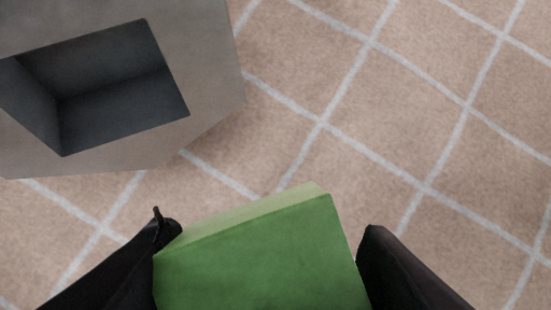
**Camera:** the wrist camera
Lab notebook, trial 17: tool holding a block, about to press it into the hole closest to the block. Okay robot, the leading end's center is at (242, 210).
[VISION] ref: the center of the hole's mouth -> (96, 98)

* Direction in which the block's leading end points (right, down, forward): [-0.34, -0.94, 0.02]
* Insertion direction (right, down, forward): [-0.34, -0.83, 0.45]
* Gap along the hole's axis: 36.4 mm
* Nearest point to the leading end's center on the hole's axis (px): (120, 242)
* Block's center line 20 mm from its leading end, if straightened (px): (273, 304)
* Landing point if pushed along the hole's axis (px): (200, 83)

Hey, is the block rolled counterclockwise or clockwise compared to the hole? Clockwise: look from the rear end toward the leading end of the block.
Counterclockwise

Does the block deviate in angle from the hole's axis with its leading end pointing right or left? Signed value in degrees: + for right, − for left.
-5.0

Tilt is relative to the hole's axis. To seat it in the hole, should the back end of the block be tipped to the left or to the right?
left

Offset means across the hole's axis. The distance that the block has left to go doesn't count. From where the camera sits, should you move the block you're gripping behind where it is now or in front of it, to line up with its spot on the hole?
In front

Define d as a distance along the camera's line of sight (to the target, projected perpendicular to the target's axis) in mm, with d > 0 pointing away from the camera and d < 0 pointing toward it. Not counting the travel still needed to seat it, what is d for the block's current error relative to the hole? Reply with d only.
1.4

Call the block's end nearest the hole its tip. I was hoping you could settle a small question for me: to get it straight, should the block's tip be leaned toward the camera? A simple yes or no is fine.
No
